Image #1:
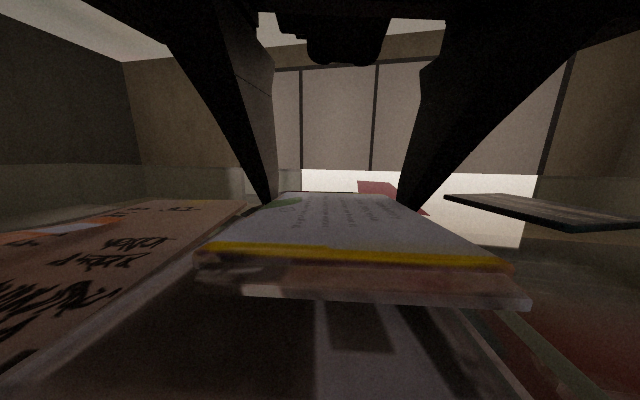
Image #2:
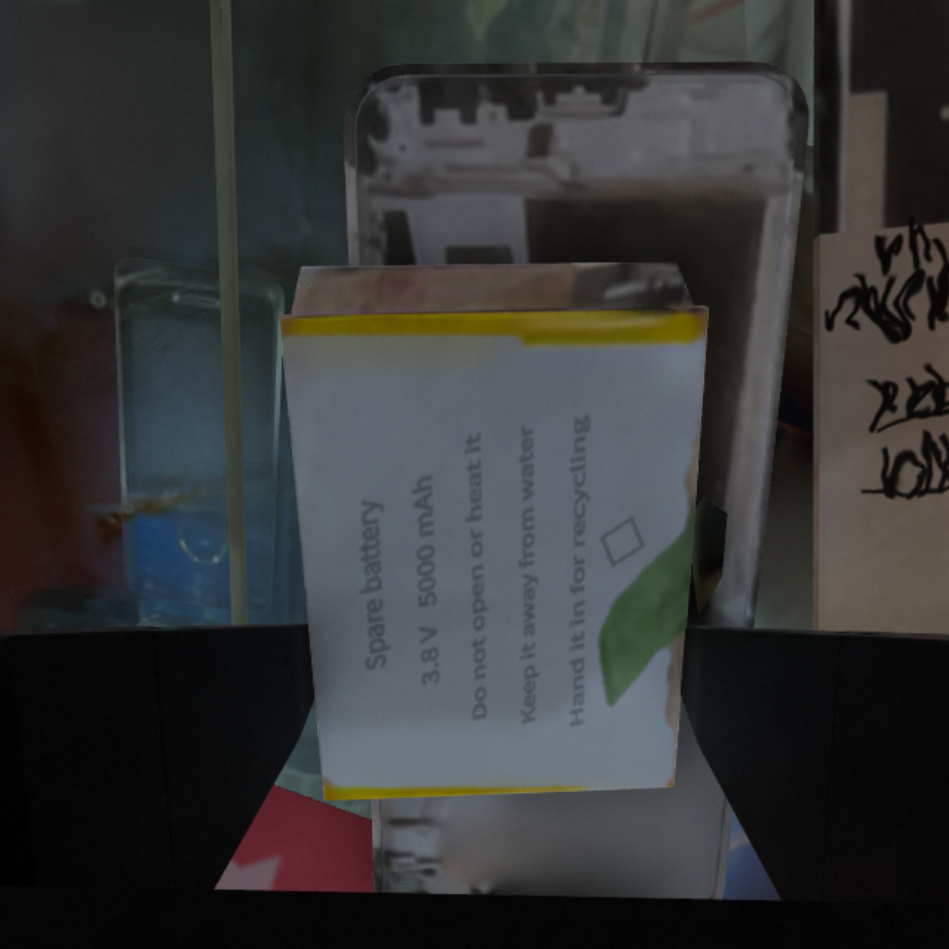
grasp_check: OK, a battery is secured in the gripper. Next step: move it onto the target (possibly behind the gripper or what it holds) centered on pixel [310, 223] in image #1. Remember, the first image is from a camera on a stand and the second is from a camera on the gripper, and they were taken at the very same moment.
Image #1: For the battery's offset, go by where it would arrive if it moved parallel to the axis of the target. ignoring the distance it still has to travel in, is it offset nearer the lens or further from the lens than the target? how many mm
nearer the lens, 4.6 mm
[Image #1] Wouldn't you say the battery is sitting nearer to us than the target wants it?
Yes
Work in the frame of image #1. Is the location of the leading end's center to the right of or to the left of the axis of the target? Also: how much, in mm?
Right, 11.0 mm
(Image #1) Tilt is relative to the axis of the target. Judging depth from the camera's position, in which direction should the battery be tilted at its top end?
Toward the camera's position
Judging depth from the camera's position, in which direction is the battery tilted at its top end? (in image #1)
Away from the camera's position
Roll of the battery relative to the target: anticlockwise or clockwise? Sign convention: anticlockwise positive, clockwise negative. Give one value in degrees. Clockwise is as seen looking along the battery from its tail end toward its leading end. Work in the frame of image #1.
1
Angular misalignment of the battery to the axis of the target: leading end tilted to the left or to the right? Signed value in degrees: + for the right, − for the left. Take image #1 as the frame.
0
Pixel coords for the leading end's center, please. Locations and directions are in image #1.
[337, 220]
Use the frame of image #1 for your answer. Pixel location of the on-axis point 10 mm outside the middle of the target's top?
[310, 200]
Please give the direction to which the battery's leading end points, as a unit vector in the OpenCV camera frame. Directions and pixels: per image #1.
[-0.02, 0.98, 0.19]
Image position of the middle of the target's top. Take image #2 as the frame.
[563, 566]
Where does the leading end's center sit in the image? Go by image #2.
[496, 550]
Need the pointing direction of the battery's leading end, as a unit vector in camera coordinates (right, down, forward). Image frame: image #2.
[-0.01, -0.32, 0.95]
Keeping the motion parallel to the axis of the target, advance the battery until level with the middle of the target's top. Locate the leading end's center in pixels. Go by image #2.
[495, 543]
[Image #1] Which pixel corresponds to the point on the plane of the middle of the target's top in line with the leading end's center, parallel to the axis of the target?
[337, 228]
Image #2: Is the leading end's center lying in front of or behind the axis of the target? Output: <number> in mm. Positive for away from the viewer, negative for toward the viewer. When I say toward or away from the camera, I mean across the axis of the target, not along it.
-6.5
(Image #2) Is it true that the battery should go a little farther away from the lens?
Yes
